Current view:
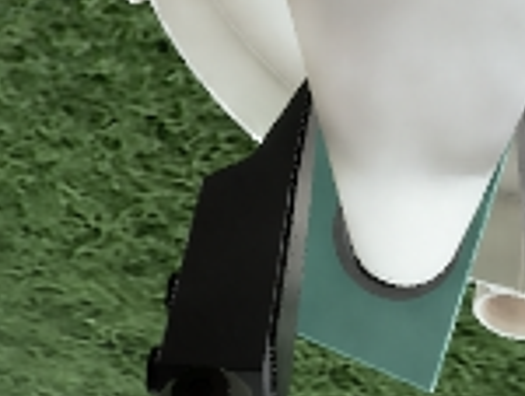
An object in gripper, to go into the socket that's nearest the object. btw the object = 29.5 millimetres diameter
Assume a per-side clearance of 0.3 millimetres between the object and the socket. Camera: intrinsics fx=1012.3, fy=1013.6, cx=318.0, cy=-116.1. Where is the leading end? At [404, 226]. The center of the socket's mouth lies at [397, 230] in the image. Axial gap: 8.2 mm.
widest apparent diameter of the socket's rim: 114 px
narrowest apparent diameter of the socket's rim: 108 px
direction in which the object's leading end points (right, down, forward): [0.06, 0.44, 0.90]
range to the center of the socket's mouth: 29.8 cm
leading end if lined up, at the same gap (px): [396, 226]
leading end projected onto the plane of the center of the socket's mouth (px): [405, 230]

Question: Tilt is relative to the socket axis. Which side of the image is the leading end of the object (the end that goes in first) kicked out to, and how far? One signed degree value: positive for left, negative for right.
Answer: 3°

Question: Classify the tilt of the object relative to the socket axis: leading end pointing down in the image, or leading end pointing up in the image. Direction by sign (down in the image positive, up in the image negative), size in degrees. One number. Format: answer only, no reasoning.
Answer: 0

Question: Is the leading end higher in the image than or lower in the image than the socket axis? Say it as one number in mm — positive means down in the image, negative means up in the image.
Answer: 0.2
